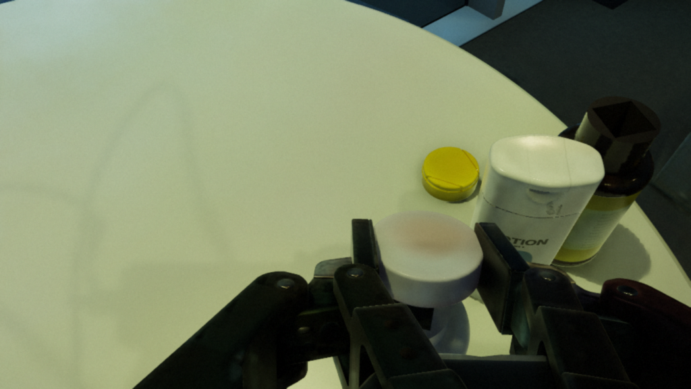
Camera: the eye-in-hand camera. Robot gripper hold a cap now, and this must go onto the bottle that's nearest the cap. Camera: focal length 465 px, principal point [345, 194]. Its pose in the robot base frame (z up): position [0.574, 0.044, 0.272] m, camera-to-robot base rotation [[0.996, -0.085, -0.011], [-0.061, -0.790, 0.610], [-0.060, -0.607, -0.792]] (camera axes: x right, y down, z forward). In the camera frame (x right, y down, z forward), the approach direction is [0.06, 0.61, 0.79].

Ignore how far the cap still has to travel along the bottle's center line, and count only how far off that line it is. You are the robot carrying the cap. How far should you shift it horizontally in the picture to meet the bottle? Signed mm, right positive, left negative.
-3.5 mm

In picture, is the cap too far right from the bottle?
Yes

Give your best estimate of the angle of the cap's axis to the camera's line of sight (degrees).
50°

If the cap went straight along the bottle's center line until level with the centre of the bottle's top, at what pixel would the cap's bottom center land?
[417, 301]

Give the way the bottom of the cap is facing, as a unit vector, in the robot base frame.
[-0.09, -0.35, -0.93]

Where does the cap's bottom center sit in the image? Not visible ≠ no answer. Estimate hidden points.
[422, 268]

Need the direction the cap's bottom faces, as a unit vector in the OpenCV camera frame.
[-0.01, 0.85, 0.53]

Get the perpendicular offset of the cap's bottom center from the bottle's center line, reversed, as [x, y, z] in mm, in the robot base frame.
[-3.5, 0.6, 0.0]

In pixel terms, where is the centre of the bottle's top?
[408, 300]

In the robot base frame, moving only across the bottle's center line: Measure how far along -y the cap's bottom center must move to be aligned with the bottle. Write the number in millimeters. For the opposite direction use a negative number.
-0.6

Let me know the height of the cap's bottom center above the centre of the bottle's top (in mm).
27.7 mm

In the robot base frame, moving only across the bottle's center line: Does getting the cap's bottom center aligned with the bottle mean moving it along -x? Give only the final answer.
yes

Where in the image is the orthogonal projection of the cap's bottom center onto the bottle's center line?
[412, 267]

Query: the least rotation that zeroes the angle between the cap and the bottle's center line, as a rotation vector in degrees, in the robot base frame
[20, -5, 0]

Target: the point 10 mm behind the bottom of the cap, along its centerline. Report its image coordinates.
[424, 246]

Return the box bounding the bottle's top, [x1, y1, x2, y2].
[365, 262, 451, 342]

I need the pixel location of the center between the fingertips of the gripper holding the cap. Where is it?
[420, 245]

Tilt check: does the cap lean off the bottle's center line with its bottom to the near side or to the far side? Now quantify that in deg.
near side, 21°
